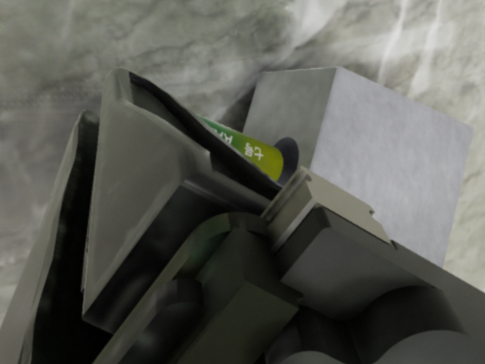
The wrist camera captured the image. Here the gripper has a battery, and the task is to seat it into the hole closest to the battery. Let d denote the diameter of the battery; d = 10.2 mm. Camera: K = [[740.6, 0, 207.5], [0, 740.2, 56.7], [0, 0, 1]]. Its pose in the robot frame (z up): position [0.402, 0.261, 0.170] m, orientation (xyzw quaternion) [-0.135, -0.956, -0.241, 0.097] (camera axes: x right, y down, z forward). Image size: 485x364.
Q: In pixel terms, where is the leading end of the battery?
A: (269, 168)
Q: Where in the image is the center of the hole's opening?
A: (280, 164)
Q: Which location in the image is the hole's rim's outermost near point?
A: (296, 169)
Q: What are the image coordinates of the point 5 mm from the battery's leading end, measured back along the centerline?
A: (254, 162)
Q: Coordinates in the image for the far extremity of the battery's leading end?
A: (256, 163)
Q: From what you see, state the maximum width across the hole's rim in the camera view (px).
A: 57 px
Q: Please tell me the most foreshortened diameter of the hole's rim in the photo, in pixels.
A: 31 px
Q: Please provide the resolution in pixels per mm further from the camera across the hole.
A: 2.3
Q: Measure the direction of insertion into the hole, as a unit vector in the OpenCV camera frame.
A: [0.84, 0.35, 0.42]
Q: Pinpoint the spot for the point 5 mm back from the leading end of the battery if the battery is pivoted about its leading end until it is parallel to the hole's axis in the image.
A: (252, 162)
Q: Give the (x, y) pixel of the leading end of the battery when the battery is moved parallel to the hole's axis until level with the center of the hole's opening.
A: (278, 171)
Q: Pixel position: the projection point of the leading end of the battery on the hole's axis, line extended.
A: (271, 160)
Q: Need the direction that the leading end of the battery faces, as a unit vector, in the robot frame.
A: [-0.67, 0.73, -0.12]
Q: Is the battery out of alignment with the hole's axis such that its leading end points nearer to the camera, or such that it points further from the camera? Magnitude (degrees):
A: further, 8°
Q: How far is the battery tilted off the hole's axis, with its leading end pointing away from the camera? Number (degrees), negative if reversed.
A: 8
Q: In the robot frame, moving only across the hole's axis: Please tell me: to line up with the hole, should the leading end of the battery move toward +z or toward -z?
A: -z
